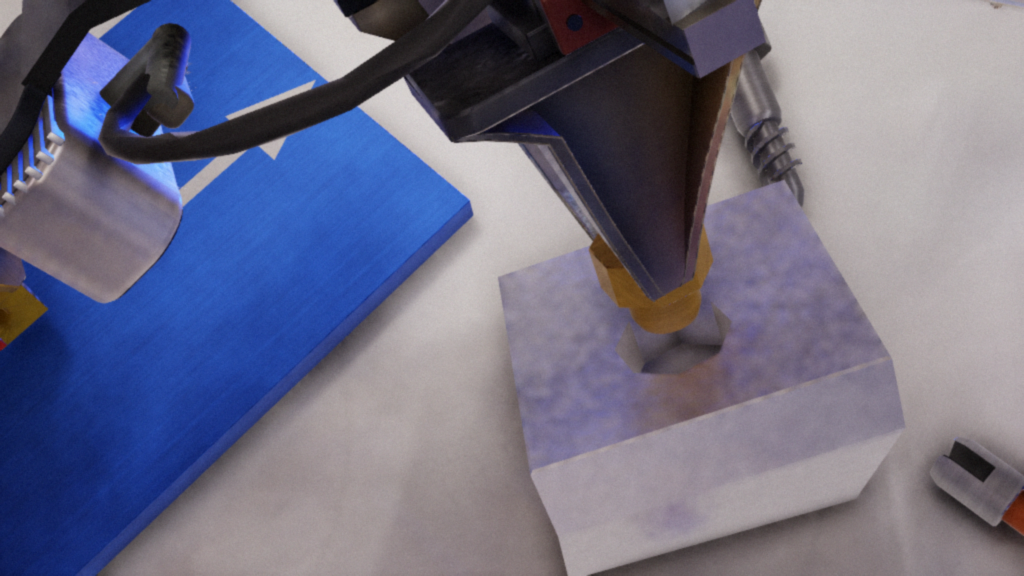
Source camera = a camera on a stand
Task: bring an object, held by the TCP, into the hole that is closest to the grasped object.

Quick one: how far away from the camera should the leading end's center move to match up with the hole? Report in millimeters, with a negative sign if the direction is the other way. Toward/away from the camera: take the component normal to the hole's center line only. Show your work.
Leading end at (668, 314), hole at (672, 335)
Gap along the axis ≈ 0.4 mm
Pushed straight in, it lands at (669, 316)
Its miss has a component of 19.8 px further from the camera
Scale that way ≈ 2.78 px/mm
Offset = 19.8 / 2.78 = 7.1 mm
Answer: -7.1
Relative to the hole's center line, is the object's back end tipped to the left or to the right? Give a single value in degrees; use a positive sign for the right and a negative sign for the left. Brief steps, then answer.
Leading end at (668, 314)
10 mm back along its center line: (658, 279)
If it were straight, that would be at (657, 279)
The difference has a component of 0.9 px to the right
At about 4.64 px/mm, that's 0.9 / 4.64 = 0.2 mm
Its back end leans asin(0.2 / 10) = 1° that way, so its leading end points to the left
Answer: 1
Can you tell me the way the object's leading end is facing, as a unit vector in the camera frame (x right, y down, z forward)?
[0.30, 0.79, 0.54]
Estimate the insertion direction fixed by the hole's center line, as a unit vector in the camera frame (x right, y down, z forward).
[0.32, 0.77, 0.55]
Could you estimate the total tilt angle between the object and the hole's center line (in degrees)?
1
